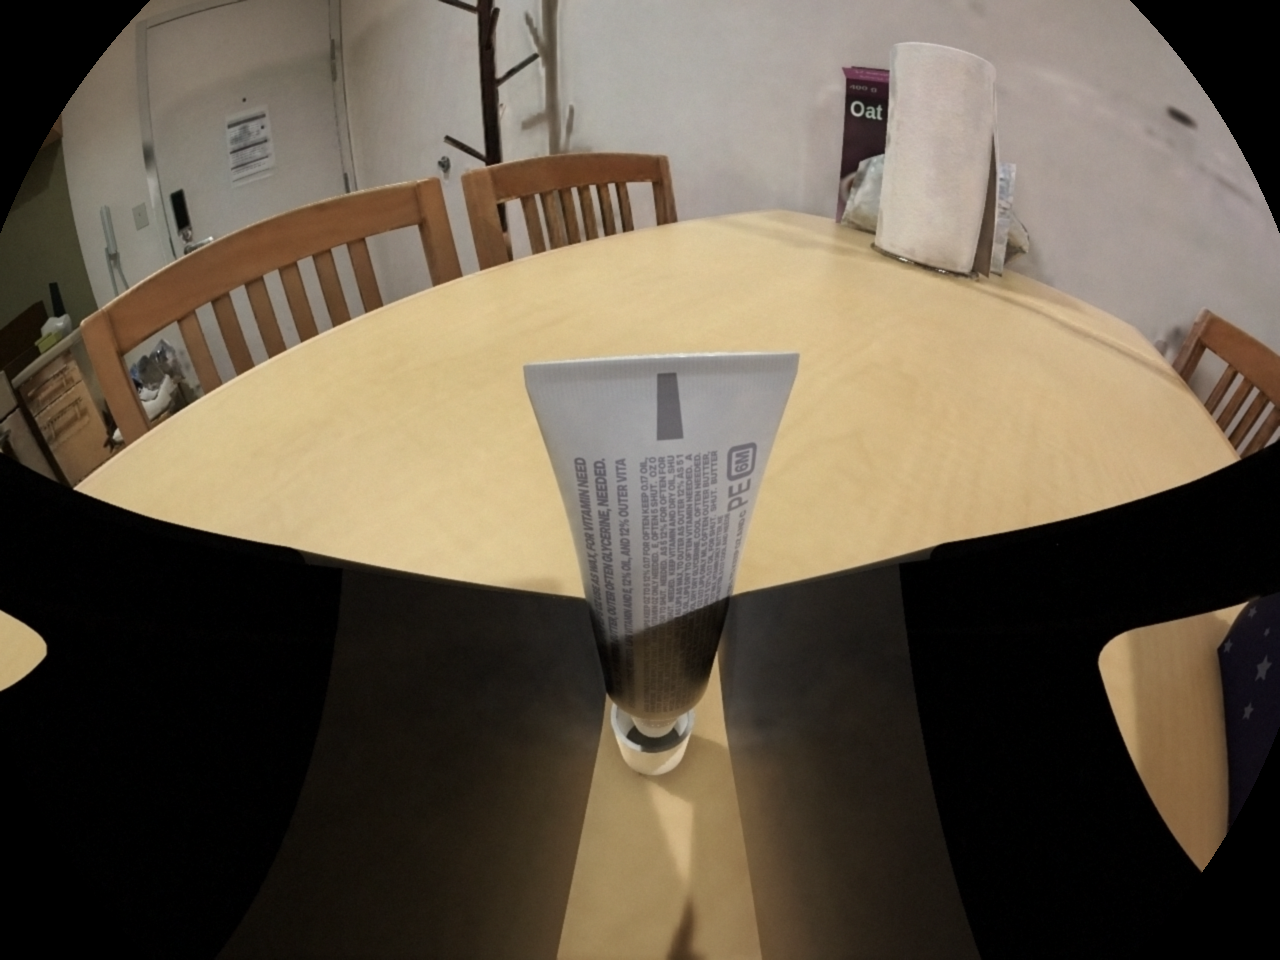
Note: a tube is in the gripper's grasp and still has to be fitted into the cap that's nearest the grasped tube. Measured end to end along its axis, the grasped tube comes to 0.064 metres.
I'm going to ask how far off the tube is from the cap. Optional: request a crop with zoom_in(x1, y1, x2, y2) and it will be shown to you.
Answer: zoom_in(500, 620, 730, 850)
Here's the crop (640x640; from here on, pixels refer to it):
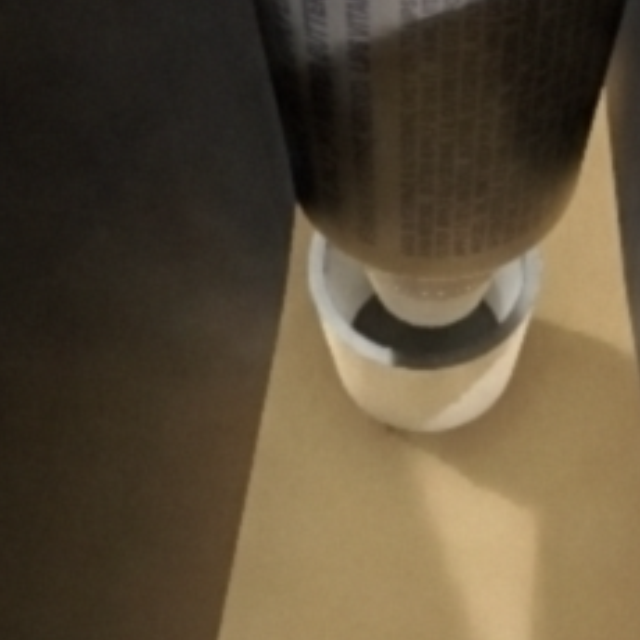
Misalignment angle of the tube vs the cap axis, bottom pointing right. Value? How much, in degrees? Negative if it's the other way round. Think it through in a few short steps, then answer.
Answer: Bottom at [430, 283]
20 mm back along its center line: [438, 112]
If it were straight, that would be at [433, 142]
The difference has a component of 4.1 px right
At about 19.72 px/mm, that's 4.1 / 19.72 = 0.2 mm
Its upper end leans asin(0.2 / 20) = 1° that way, so its bottom points left
Answer: -1
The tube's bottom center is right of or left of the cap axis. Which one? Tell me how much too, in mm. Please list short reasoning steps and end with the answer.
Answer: Bottom at [430, 283], cap at [424, 263]
Gap along the axis ≈ 1.2 mm
Pushed straight in, it lands at [429, 289]
Its miss has a component of 5.9 px right
Scale that way ≈ 15.66 px/mm
Offset = 5.9 / 15.66 = 0.4 mm
Answer: Right, 0.4 mm
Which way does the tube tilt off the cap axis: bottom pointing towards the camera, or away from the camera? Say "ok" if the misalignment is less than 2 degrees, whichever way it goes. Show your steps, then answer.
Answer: Bottom at [430, 283]
20 mm back along its center line: [438, 112]
If it were straight, that would be at [433, 142]
The difference has a component of 31.2 px away from the camera
At about 16.96 px/mm, that's 31.2 / 16.96 = 1.8 mm
Its upper end leans asin(1.8 / 20) = 5° that way, so its bottom points towards the camera
Answer: Towards
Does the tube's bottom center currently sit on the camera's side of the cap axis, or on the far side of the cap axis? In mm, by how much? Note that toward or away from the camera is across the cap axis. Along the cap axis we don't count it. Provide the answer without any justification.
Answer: Camera's side, 1.9 mm
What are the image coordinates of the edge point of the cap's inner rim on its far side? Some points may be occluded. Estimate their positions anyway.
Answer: [426, 176]
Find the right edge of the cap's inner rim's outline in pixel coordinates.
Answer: [524, 263]
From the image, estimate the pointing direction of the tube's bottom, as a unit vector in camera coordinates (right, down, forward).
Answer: [0.00, 0.83, 0.56]
